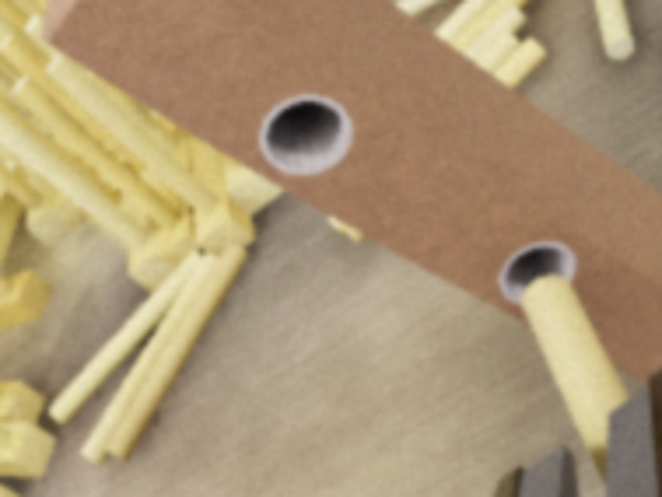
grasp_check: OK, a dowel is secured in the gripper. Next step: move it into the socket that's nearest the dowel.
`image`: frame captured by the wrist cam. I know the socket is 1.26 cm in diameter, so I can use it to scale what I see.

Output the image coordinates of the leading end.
(546, 293)
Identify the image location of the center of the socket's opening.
(538, 273)
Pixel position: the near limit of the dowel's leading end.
(537, 277)
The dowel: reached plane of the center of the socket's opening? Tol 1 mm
No
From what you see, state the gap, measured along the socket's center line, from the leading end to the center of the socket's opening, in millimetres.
7.6
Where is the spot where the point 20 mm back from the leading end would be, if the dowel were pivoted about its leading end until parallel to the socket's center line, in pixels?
(585, 369)
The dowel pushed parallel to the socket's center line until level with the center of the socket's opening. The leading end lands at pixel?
(532, 267)
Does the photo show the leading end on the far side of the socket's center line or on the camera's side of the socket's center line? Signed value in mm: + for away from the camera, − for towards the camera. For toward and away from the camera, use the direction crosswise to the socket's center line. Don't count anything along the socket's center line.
-2.0
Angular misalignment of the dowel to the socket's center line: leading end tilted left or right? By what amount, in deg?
1 deg right
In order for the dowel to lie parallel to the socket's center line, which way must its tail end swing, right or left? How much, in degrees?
1 deg right
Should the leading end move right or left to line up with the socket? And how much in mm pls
0.3 mm right
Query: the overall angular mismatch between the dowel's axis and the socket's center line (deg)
2
